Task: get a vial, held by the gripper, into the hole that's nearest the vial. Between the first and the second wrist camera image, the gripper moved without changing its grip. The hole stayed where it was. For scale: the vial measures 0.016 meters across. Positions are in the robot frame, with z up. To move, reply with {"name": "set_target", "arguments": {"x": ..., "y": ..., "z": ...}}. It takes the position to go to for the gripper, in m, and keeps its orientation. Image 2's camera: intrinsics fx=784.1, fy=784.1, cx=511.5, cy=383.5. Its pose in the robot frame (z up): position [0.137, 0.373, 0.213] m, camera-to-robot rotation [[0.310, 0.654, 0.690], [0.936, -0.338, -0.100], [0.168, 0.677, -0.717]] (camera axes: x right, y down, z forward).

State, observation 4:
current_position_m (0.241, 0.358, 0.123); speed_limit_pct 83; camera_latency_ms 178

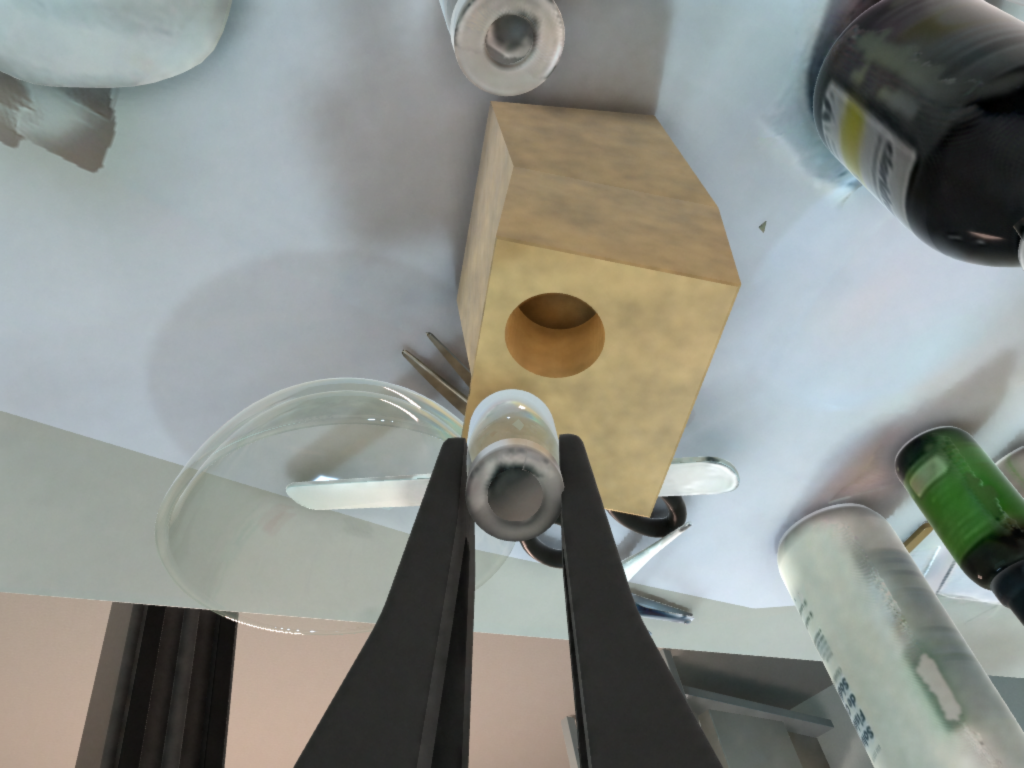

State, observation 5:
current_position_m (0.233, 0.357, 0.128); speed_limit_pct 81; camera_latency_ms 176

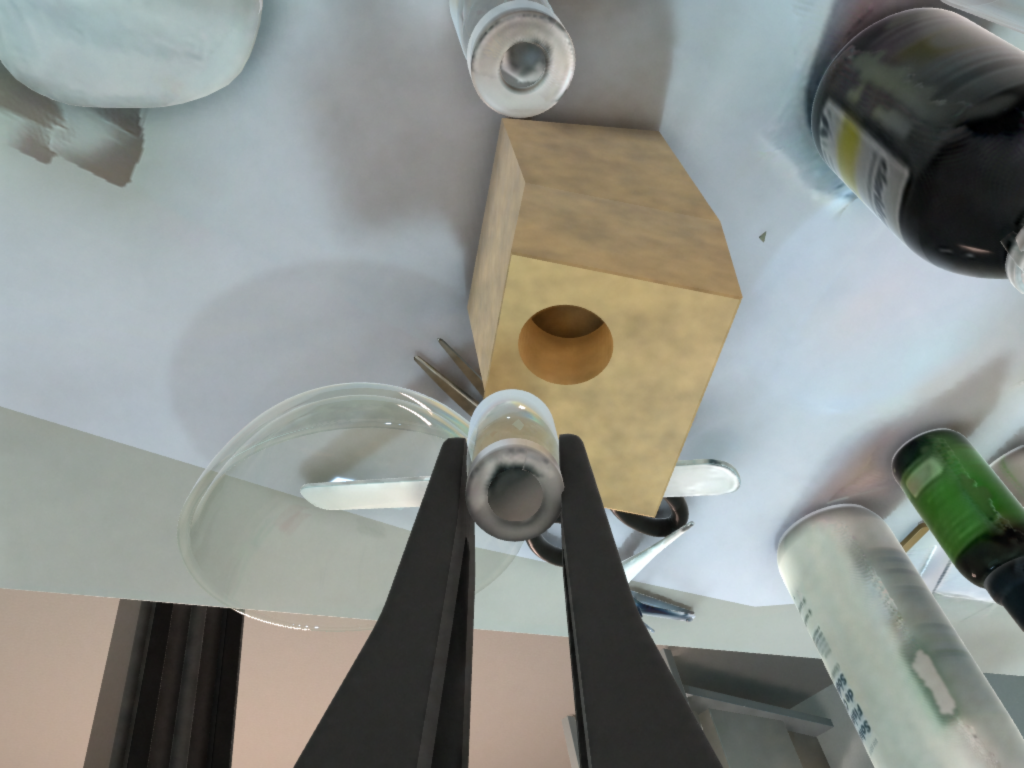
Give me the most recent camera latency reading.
176 ms

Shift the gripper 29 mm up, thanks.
{"name": "set_target", "arguments": {"x": 0.233, "y": 0.357, "z": 0.157}}

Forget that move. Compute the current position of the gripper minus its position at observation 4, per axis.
(-0.008, -0.001, 0.005)
